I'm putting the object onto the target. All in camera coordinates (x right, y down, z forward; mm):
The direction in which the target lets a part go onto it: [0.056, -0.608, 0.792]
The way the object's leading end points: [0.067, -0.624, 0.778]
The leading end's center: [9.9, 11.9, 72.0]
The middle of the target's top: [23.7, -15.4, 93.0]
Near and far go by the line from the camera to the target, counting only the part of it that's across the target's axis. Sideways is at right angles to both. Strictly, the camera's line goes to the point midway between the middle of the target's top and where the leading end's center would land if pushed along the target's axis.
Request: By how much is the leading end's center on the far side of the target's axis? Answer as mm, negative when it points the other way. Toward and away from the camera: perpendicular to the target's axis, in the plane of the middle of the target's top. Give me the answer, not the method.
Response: +6
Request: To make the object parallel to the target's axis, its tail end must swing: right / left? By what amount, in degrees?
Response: right, 0.9 degrees
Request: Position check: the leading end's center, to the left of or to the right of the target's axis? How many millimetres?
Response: left, 14 mm
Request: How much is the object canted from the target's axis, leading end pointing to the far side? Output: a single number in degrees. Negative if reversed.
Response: -1.0
